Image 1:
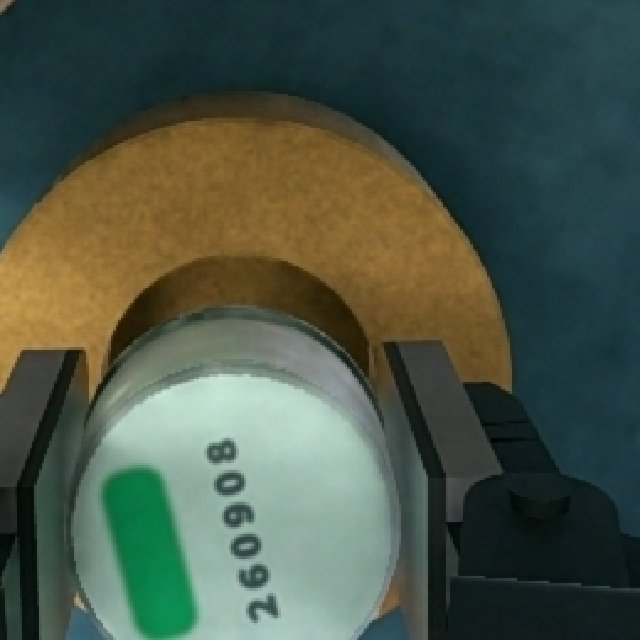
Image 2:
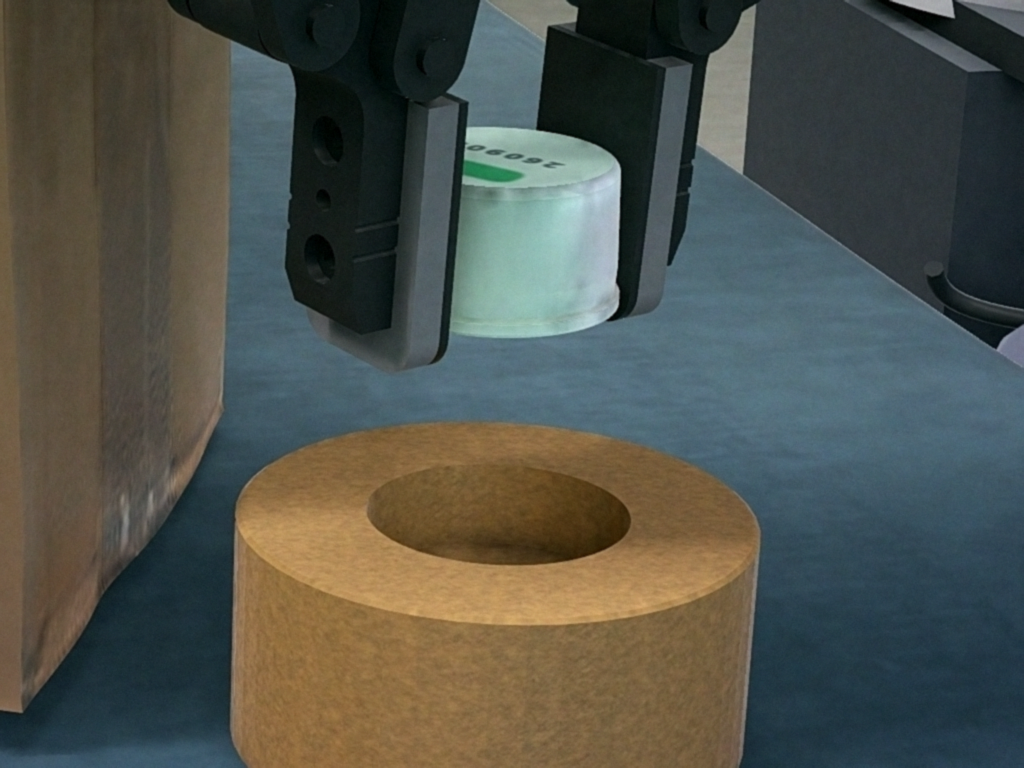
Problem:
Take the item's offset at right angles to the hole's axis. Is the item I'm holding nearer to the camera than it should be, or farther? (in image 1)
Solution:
It's nearer than it should be.

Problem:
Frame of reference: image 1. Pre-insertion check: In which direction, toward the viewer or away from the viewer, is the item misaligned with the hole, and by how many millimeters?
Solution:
Toward the viewer, 2.9 mm

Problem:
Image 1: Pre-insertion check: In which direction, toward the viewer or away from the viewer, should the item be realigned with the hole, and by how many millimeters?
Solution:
Away from the viewer, 2.9 mm
